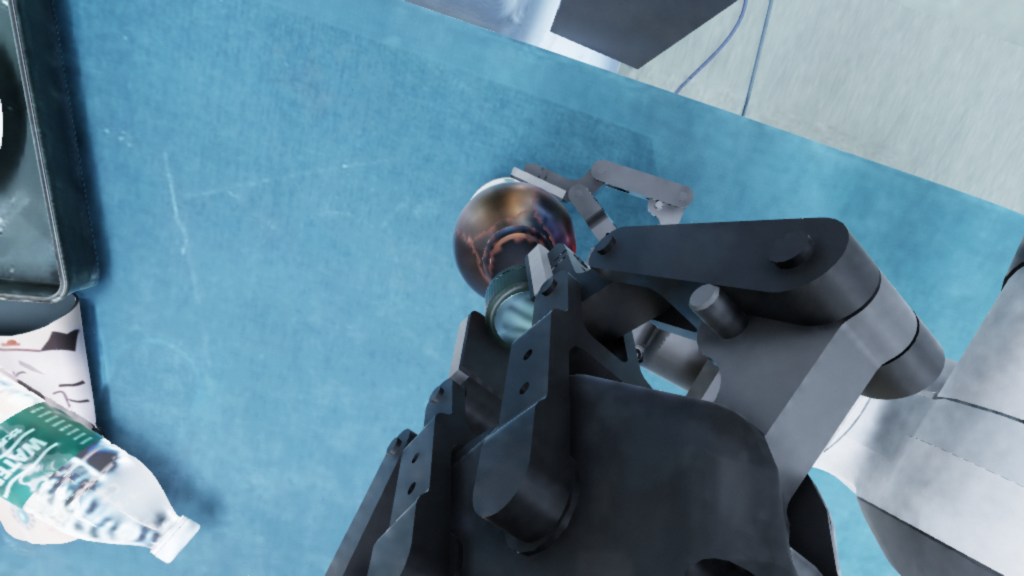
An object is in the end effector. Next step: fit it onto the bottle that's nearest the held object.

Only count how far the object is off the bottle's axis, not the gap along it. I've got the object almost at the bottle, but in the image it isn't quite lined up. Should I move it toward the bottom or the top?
top

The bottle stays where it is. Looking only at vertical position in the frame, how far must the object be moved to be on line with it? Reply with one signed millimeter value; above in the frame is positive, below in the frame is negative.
+7.1 mm

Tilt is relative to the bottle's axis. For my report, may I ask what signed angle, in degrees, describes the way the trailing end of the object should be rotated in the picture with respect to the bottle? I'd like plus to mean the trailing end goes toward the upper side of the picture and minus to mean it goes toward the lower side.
+14°

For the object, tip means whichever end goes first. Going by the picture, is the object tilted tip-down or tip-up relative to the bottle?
tip-up

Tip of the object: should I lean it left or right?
Right.

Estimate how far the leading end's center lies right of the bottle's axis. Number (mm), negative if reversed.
-0.2

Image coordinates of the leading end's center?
(522, 297)

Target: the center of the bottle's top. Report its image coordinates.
(520, 267)

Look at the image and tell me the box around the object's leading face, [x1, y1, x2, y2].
[485, 263, 560, 329]

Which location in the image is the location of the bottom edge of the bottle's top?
(520, 297)

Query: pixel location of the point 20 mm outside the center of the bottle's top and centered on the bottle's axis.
(523, 279)

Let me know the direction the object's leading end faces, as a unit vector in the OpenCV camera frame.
[-0.09, -0.48, 0.87]

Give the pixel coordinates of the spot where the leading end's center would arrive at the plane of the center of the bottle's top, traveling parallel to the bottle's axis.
(519, 284)
